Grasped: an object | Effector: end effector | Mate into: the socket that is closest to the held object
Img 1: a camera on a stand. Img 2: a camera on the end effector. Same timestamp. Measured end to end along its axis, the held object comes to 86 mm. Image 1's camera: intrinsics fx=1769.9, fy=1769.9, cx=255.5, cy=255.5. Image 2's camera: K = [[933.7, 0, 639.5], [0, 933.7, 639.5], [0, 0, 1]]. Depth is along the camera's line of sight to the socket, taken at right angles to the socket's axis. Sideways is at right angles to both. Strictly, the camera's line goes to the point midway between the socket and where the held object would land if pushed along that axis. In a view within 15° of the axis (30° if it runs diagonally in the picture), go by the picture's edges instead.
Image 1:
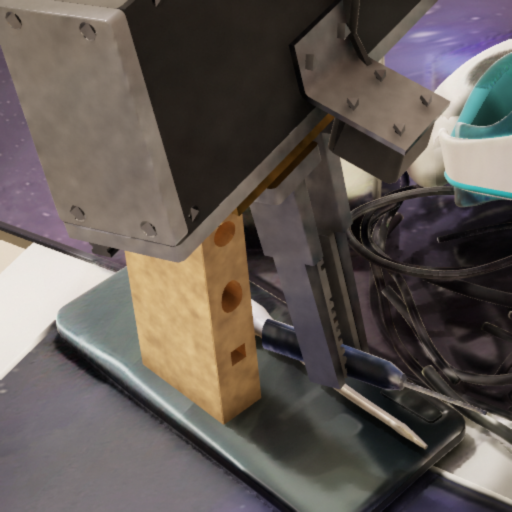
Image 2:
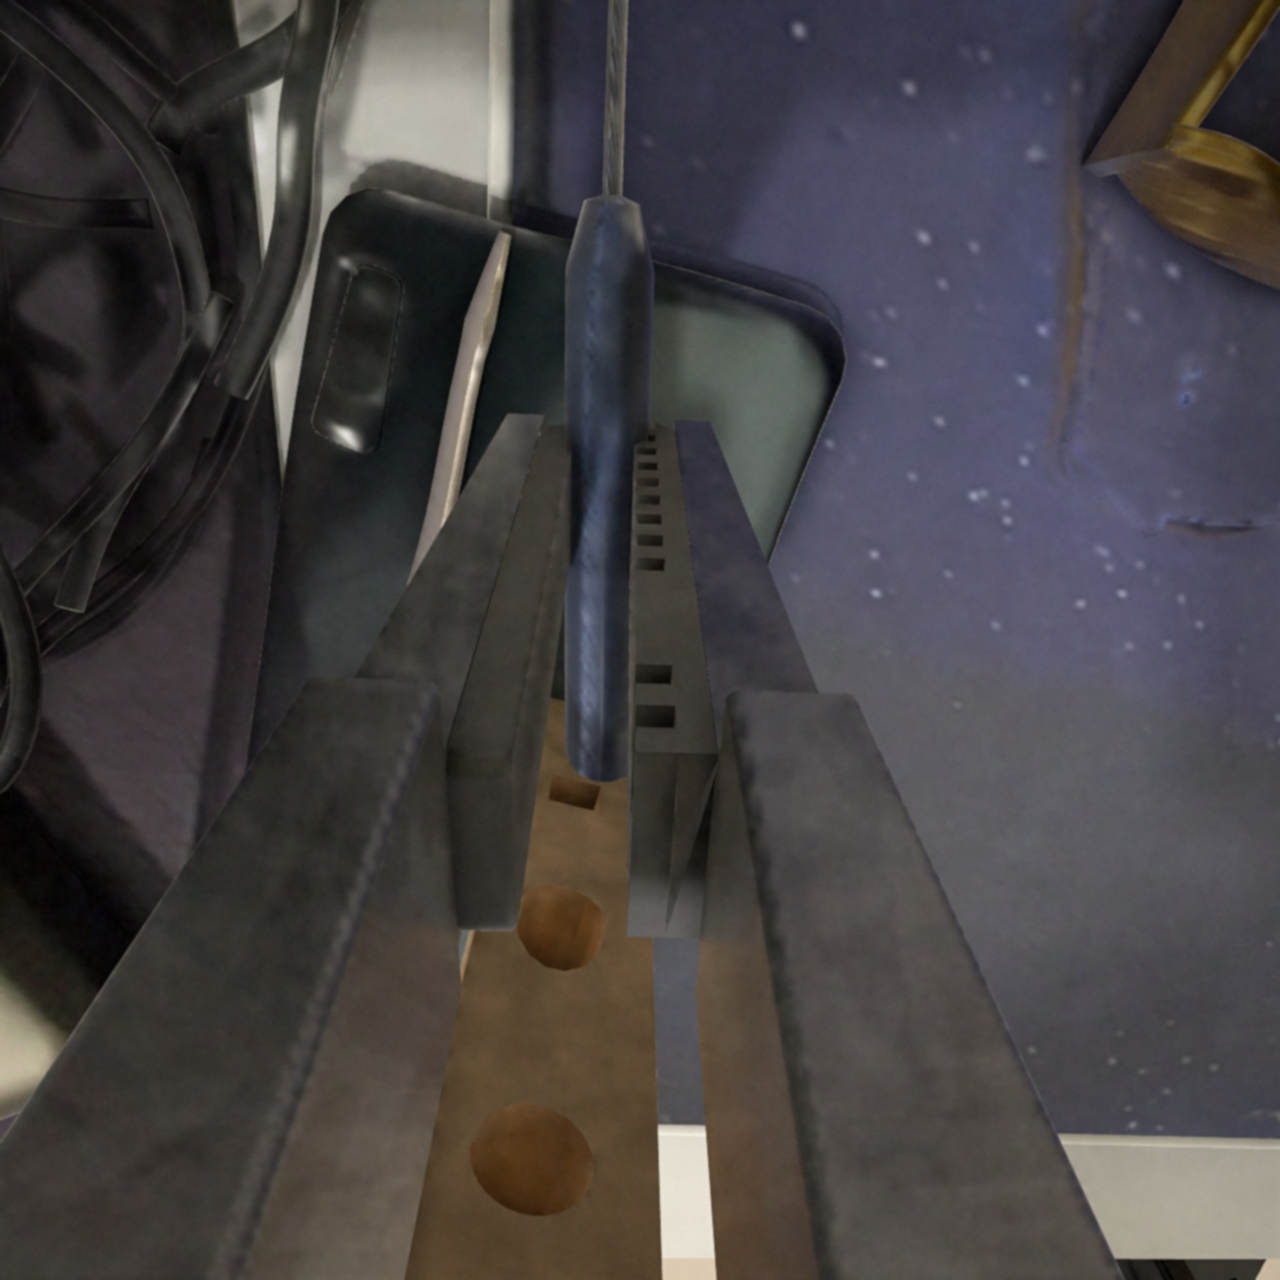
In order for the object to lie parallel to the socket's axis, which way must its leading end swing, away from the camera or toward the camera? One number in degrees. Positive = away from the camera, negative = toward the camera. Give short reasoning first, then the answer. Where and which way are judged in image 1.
If it were straight, the object would be seen about 56° from end-on
It's seen about 63° from end-on
Its tail end leans 63 - 56 = 7° away from the camera, so its leading end points toward the camera
=> 7
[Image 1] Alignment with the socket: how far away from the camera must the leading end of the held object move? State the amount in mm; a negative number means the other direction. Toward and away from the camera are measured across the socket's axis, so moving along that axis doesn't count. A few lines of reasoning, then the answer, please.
Image 1: leading end at [266, 332], socket at [231, 296]
Image 2: leading end at [604, 757], socket at [559, 925]
Let g be the gap along the axis, d the offset away from image 1's camera, and s the offset downward in image 1
s ≈ 4.0 mm
In image 1 it looks 17.2 mm out along the axis: 0.81 g + 0.59 d = 17.2
In image 2 it looks -0.8 mm across the axis (right is positive): -0.66 d + 0.75 s = -0.8
Solving: g = 17.0 mm, d = 5.8 mm
=> -5.8
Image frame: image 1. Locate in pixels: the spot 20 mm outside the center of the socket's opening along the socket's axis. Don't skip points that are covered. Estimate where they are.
[270, 321]
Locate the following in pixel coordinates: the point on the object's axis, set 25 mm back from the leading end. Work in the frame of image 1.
[327, 354]
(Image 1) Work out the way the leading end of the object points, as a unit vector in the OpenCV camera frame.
[-0.84, -0.27, 0.47]
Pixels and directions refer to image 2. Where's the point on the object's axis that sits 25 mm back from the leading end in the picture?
[608, 532]
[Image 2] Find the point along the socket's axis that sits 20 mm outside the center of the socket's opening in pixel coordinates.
[609, 764]
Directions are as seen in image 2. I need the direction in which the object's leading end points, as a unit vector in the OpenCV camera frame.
[-0.03, 0.93, 0.37]
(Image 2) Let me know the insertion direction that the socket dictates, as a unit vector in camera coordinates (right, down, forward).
[-0.28, 0.90, 0.33]
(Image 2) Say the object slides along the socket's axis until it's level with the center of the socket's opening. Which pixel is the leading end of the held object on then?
[564, 886]
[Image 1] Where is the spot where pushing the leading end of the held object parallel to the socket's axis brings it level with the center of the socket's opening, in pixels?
[233, 310]
